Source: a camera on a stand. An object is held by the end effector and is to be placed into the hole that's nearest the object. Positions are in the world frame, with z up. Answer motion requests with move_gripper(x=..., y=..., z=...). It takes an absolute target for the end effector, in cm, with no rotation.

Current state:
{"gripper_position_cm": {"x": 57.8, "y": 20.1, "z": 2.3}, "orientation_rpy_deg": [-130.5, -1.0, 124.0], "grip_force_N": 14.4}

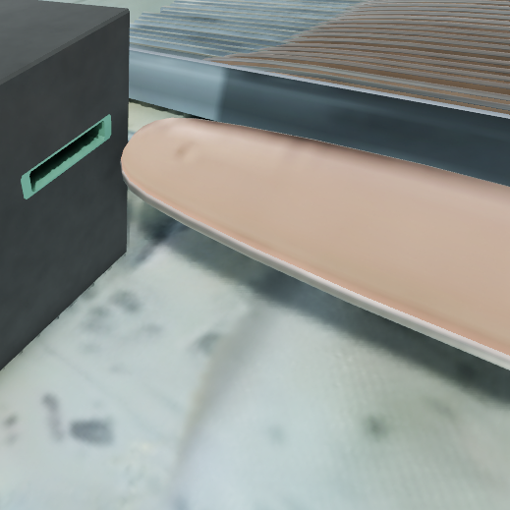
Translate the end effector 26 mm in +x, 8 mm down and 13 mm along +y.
move_gripper(x=60.4, y=21.4, z=1.5)
